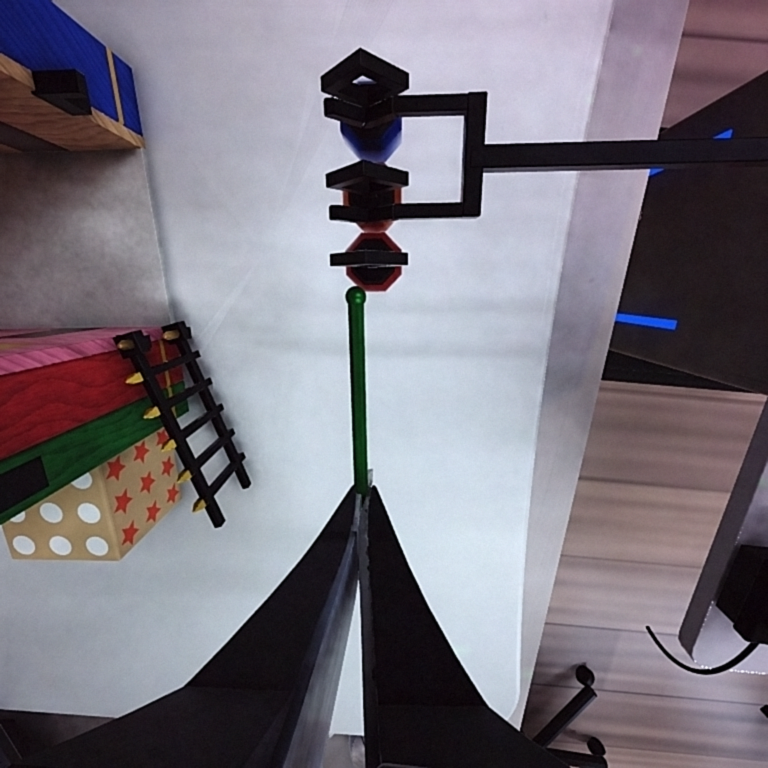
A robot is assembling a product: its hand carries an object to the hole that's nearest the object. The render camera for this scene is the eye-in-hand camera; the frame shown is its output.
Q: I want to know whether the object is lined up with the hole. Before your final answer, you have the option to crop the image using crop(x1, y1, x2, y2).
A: crop(220, 90, 500, 370)
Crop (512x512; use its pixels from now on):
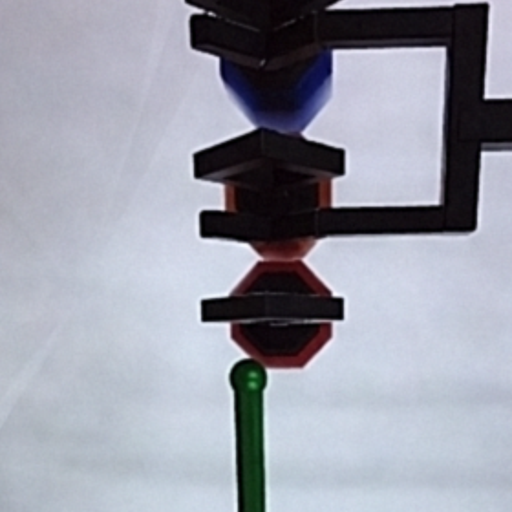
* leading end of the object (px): [247, 358]
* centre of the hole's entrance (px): [269, 177]
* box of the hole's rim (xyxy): [221, 164, 317, 188]
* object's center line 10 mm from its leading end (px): [249, 431]
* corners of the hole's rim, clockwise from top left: [221, 178], [265, 164], [317, 176], [272, 188]
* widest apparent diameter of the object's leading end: 35 px
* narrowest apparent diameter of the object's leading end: 1 px
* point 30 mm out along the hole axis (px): [274, 418]
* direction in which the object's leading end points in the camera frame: [-0.01, -0.96, -0.28]
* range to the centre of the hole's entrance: 9.5 cm
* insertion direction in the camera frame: [-0.01, -0.96, -0.28]
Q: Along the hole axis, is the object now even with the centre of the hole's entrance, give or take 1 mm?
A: no
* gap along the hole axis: 22 mm
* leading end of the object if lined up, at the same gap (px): [273, 358]
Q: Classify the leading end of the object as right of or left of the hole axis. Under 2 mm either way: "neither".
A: left
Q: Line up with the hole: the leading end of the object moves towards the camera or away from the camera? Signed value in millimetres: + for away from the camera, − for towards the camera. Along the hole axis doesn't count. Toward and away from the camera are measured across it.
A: -2
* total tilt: 0 deg
